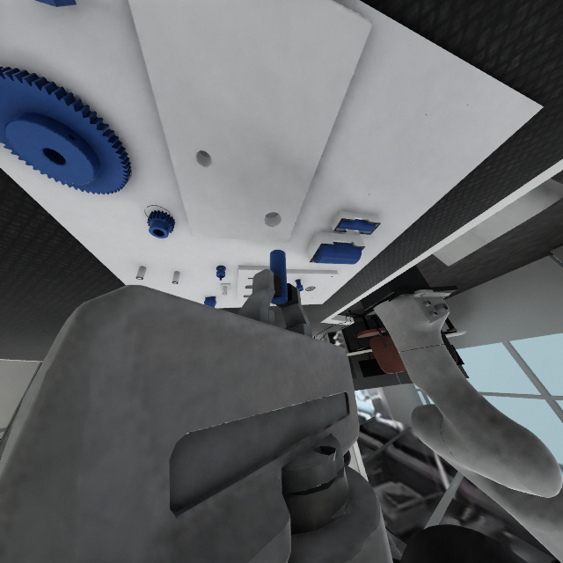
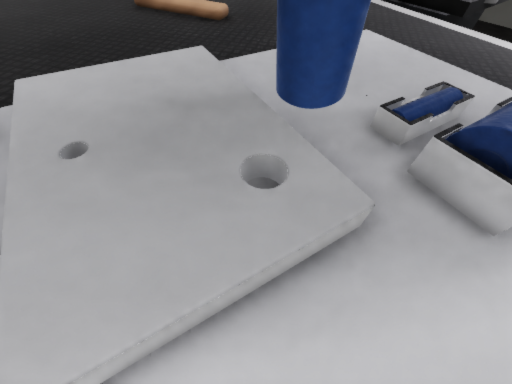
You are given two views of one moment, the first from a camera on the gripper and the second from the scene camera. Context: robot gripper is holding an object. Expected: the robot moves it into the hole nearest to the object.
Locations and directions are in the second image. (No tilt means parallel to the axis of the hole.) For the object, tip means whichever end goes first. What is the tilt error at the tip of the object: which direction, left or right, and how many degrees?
Right, 4°
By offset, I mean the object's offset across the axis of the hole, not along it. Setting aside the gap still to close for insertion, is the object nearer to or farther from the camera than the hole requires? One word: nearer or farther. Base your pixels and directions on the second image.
nearer
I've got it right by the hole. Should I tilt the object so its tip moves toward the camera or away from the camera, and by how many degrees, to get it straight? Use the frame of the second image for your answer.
Tip toward the camera, 5°
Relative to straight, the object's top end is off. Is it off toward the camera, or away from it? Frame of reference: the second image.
toward
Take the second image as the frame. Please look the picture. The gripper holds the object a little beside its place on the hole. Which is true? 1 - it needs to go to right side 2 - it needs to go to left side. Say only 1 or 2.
2
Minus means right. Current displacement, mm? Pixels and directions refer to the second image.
-9.5 mm
